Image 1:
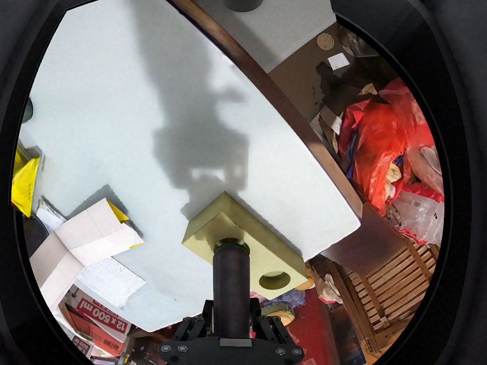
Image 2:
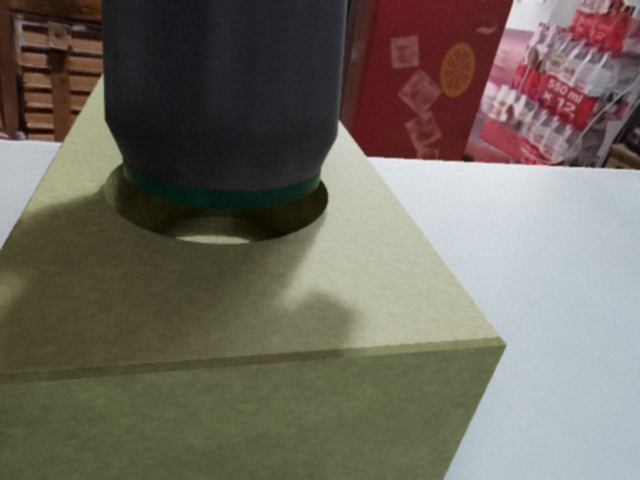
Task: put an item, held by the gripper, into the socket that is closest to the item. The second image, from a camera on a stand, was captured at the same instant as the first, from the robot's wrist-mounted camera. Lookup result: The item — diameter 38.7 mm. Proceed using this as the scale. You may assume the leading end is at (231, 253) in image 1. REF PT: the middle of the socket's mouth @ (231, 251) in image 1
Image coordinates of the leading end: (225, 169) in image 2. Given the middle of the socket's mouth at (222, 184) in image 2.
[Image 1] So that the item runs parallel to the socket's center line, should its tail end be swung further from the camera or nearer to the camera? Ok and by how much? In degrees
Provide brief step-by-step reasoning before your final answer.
Leading end at (231, 253)
50 mm back along its center line: (231, 293)
If it were straight, that would be at (228, 291)
The difference has a component of 1.6 px further from the camera
At about 0.6 px/mm, that's 1.6 / 0.6 = 2.7 mm
Its tail end leans asin(2.7 / 50) = 3° that way, so its leading end points nearer to the camera
Final answer: 3° nearer

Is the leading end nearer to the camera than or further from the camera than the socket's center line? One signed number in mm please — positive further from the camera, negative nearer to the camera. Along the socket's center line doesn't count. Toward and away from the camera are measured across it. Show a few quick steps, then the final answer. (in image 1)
Image 1: leading end at (231, 253), socket at (231, 251)
Image 2: leading end at (225, 169), socket at (222, 184)
Let g be the gap along the axis, d the offset away from image 1's camera, and s the offset to the right in image 1
s ≈ -0.2 mm
In image 1 it looks 2.5 mm out along the axis: 0.71 g + 0.71 d = 2.5
In image 2 it looks 0.6 mm across the axis (right is positive): 0.71 d - 0.71 s = 0.6
Solving: g = 2.9 mm, d = 0.6 mm
Final answer: +0.6

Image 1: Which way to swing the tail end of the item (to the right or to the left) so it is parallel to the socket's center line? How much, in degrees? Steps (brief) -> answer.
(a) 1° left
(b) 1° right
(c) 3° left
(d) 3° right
Leading end at (231, 253)
50 mm back along its center line: (231, 293)
If it were straight, that would be at (228, 291)
The difference has a component of 3.1 px to the right
At about 1.1 px/mm, that's 3.1 / 1.1 = 2.8 mm
Its tail end leans asin(2.8 / 50) = 3° that way, so its leading end points to the left
Final answer: c
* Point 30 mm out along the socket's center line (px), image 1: (230, 272)
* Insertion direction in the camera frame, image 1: [0.01, -0.46, 0.89]
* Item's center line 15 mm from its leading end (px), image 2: (227, 84)
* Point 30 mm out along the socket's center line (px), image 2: (226, 5)
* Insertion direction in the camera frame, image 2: [-0.13, 0.84, 0.53]
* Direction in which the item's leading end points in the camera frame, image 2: [-0.12, 0.88, 0.46]
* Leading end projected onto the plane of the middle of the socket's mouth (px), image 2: (225, 183)
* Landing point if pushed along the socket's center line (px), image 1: (231, 251)

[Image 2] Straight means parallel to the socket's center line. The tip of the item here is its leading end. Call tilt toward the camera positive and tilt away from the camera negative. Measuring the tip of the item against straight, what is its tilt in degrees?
+4°

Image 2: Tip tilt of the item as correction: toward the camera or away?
As correction, the tip should be tilted 4° away from the camera.
